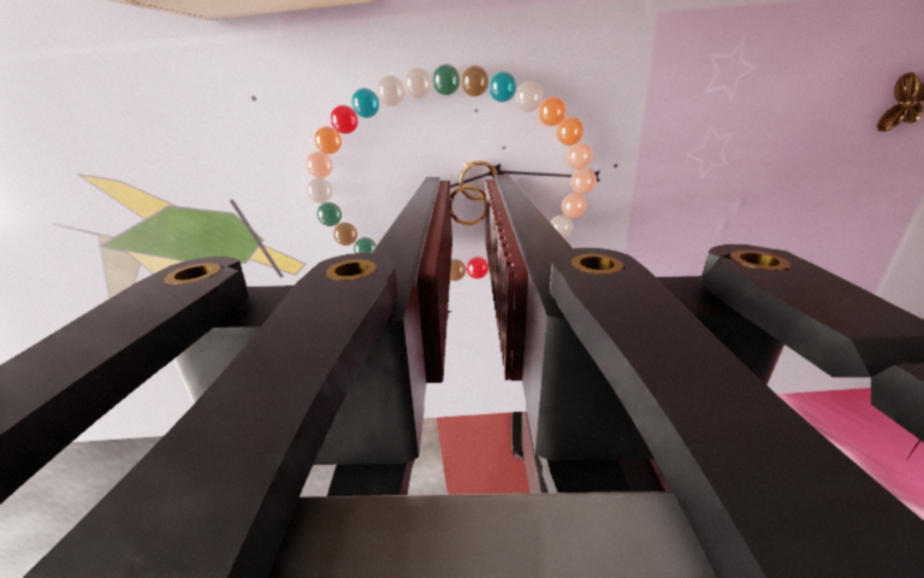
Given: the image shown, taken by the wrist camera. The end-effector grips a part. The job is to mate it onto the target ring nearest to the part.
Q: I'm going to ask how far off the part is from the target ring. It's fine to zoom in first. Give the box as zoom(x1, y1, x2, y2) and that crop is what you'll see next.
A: zoom(420, 160, 550, 290)
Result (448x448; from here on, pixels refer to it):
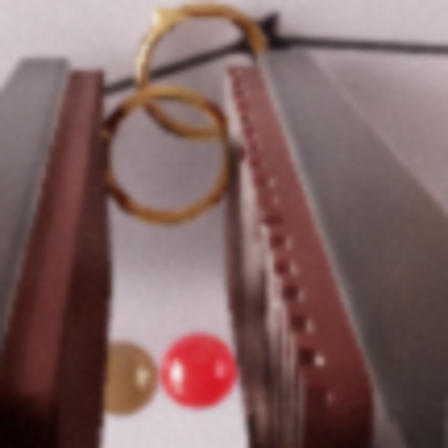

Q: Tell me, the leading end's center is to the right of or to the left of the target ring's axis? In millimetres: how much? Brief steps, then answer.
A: Leading end at (170, 151), target ring at (201, 71)
Gap along the axis ≈ 3.5 mm
Pushed straight on, it lands at (169, 140)
Its miss has a component of 31.2 px to the left
Scale that way ≈ 10.89 px/mm
Offset = 31.2 / 10.89 = 2.9 mm
=> Left, 2.9 mm

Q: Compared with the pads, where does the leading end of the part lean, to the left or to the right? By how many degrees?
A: Unclear from this view: somewhere between 18° left and 19° right. I'd look again from closer, or from another side.

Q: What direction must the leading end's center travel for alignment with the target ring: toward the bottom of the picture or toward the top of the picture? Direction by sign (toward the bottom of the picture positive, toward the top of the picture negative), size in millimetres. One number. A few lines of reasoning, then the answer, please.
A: Leading end at (170, 151), target ring at (201, 71)
Gap along the axis ≈ 3.5 mm
Pushed straight on, it lands at (169, 140)
Its miss has a component of 68.9 px toward the bottom of the picture
Scale that way ≈ 10.88 px/mm
Offset = 68.9 / 10.88 = 6.3 mm
=> -6.3

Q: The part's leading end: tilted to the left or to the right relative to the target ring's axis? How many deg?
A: Unclear from this view: probably between 10° left and 19° right. A closer look or another angle would help.

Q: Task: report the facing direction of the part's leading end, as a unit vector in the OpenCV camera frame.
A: [0.00, -0.46, 0.89]

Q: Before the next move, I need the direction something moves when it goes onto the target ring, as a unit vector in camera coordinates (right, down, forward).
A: [-0.01, -0.48, 0.88]
